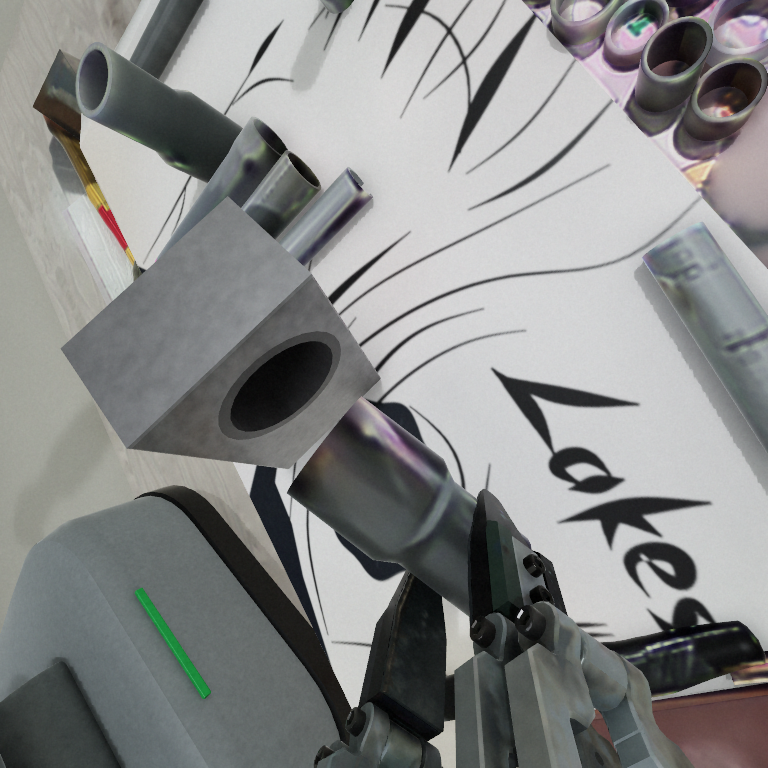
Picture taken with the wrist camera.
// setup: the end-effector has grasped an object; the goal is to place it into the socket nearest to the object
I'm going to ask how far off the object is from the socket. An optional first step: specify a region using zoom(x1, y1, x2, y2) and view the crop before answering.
zoom(120, 240, 580, 700)
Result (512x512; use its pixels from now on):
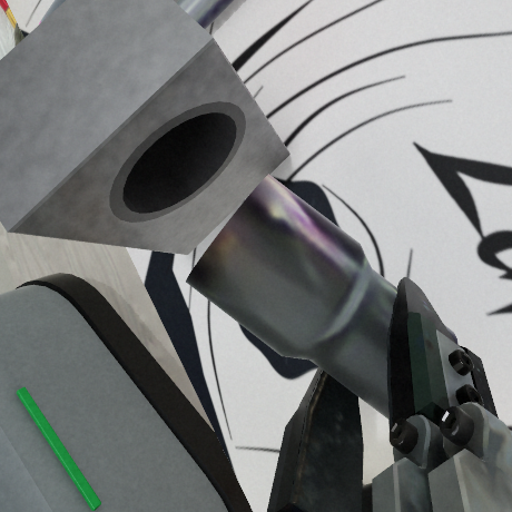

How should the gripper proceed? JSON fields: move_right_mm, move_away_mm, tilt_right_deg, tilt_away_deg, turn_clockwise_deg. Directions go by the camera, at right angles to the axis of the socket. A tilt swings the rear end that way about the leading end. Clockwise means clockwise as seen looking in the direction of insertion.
{"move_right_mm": 2.5, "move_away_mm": 0.2, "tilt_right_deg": -10, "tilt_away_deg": -15, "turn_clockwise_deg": 0}
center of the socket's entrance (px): (184,165)
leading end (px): (229,226)
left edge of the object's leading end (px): (186,281)
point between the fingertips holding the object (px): (375,313)
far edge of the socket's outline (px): (202,185)
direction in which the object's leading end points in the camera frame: [-0.80, -0.60, 0.03]
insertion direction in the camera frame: [-0.68, -0.66, 0.31]
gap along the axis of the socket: 27.8 mm
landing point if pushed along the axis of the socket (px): (178,169)
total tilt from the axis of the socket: 18 deg
